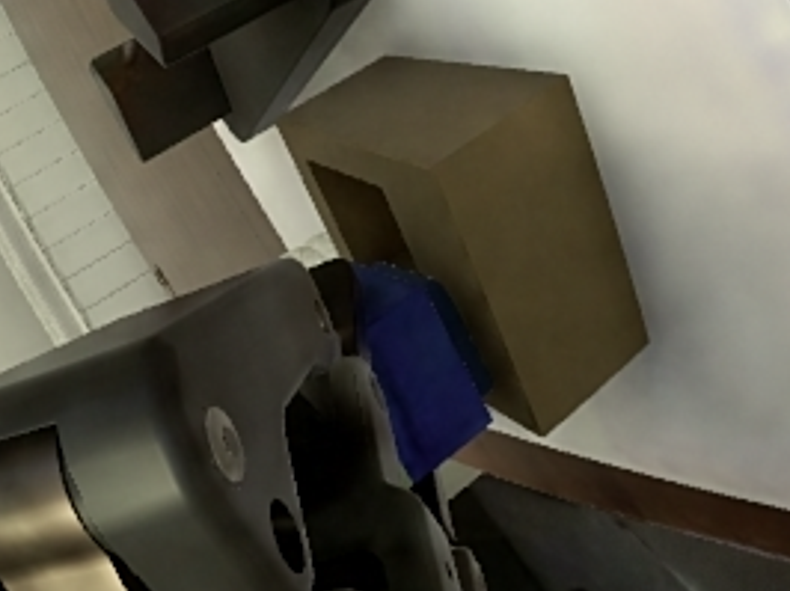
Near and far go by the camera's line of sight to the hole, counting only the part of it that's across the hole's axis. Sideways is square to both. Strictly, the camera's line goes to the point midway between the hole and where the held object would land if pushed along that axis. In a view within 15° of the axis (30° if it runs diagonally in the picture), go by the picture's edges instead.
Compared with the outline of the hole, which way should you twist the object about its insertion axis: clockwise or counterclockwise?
Twist it clockwise.
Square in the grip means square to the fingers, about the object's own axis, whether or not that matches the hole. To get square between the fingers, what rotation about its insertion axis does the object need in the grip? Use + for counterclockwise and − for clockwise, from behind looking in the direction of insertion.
-6°
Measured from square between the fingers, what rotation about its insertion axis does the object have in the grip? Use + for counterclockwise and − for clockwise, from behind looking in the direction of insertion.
6°
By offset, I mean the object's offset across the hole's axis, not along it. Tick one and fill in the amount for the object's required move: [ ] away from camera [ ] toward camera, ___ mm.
Away from camera, 6.1 mm
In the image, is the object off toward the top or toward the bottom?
Bottom
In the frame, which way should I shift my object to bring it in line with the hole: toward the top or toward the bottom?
top
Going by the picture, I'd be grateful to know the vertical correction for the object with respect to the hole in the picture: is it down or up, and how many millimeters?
Up, 21.2 mm
